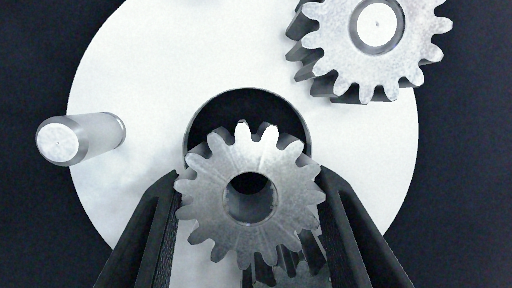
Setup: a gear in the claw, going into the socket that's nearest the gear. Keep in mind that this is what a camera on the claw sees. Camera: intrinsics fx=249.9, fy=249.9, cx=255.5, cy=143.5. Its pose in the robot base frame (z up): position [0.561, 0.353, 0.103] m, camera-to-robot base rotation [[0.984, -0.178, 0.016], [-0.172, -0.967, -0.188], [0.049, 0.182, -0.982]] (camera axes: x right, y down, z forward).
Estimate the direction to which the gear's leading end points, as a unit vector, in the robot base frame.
[-0.01, -0.06, -1.00]
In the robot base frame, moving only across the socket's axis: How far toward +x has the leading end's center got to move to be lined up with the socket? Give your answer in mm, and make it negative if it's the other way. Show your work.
Move to the right ≈ -0.2 mm, along [0.99, -0.17, 0.00]
Move toward the bottom of the picture ≈ -7.5 mm, along [-0.17, -0.99, 0.00]
x: -0.2 × 0.99 + -7.5 × -0.17 = 1.1 mm
Final answer: 1.1
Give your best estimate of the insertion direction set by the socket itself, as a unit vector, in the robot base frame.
[0.00, 0.00, -1.00]
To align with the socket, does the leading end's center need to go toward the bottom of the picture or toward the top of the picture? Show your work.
Leading end at (248, 175), socket at (247, 153)
Gap along the axis ≈ 4.4 mm
Pushed straight in, it lands at (248, 172)
Its miss has a component of 18.5 px toward the bottom of the picture
Scale that way ≈ 2.47 px/mm
Offset = 18.5 / 2.47 = 7.5 mm
Final answer: up
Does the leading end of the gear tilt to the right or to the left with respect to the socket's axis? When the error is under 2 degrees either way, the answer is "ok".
ok
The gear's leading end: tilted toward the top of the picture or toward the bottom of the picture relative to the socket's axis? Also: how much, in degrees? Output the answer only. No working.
down, 4 degrees
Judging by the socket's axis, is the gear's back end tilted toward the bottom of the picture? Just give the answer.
no
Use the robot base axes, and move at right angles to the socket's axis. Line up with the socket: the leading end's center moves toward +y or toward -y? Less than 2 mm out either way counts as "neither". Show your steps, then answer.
Move to the right ≈ -0.2 mm, along [0.99, -0.17, 0.00]
Move toward the bottom of the picture ≈ -7.5 mm, along [-0.17, -0.99, 0.00]
y: -0.2 × -0.17 + -7.5 × -0.99 = 7.5 mm
Final answer: +y
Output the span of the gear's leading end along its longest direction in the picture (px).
111 px
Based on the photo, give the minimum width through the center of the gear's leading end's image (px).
108 px
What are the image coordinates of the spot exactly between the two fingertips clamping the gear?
(249, 173)
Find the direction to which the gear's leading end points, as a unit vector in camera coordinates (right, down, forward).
[-0.04, -0.12, 0.99]
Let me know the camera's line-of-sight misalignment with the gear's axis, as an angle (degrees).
14 degrees
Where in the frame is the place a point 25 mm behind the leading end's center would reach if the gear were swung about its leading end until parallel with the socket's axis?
(250, 202)
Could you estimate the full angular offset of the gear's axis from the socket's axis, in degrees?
4 degrees
